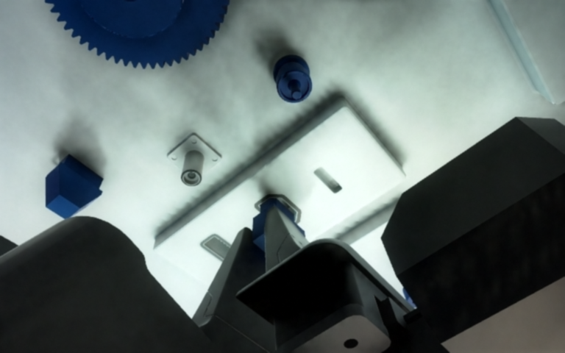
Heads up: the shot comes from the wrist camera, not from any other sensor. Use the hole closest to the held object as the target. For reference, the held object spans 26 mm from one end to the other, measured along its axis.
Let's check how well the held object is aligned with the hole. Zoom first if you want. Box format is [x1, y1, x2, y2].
[240, 140, 340, 240]
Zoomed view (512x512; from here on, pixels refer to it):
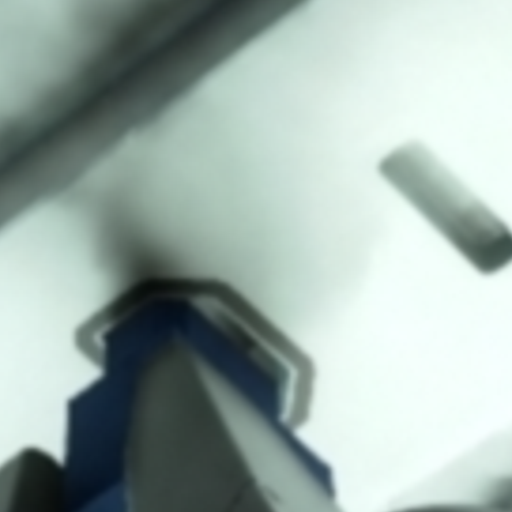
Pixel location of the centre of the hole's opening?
(207, 365)
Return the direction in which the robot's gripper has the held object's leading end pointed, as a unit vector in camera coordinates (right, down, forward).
[-0.02, -0.53, 0.85]
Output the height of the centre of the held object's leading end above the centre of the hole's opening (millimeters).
1.8 mm
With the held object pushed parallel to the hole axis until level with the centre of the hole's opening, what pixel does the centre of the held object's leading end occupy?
(198, 352)
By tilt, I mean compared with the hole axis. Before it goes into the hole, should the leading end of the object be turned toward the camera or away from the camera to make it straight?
toward
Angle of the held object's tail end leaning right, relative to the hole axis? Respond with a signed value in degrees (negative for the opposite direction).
-3
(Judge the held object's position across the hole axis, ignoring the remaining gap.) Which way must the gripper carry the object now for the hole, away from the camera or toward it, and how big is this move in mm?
Away from the camera, 1.7 mm.
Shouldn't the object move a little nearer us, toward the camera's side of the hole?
No
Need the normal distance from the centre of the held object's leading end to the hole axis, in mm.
1.9 mm
